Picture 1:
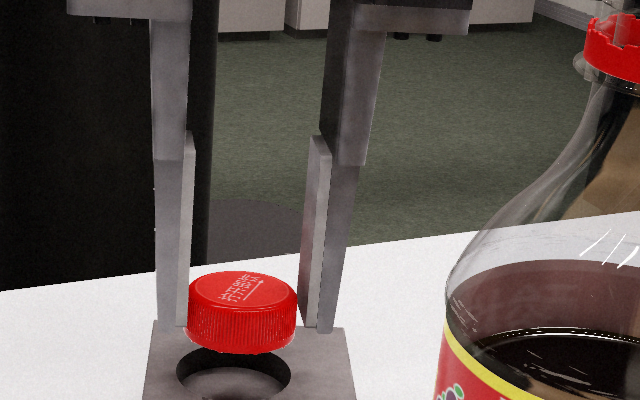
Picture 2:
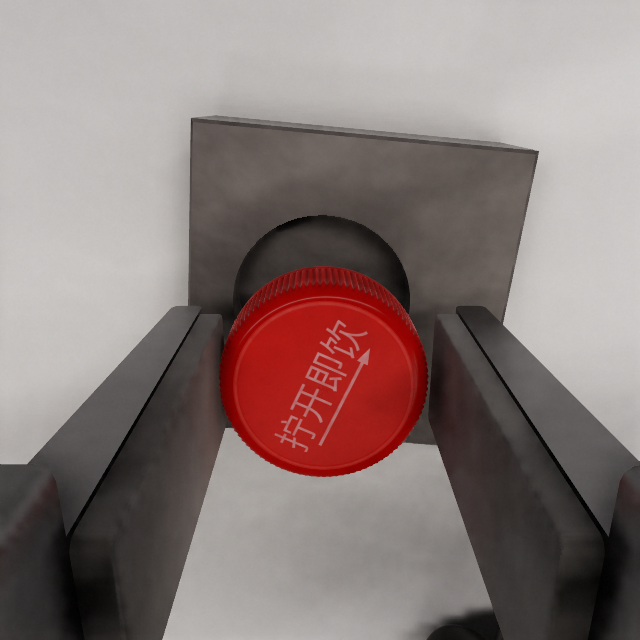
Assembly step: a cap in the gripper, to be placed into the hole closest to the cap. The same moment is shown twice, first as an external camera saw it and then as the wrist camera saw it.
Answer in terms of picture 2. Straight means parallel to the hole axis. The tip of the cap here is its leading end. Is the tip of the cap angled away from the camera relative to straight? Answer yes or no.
yes

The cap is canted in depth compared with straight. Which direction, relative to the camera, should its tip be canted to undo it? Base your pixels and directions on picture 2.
Toward the camera

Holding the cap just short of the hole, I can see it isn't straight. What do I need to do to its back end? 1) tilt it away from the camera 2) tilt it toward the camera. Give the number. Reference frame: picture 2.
1

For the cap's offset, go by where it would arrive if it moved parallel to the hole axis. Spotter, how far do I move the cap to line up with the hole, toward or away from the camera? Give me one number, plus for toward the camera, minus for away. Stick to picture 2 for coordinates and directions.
+4.1 mm

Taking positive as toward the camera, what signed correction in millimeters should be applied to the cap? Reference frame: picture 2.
+4.1 mm
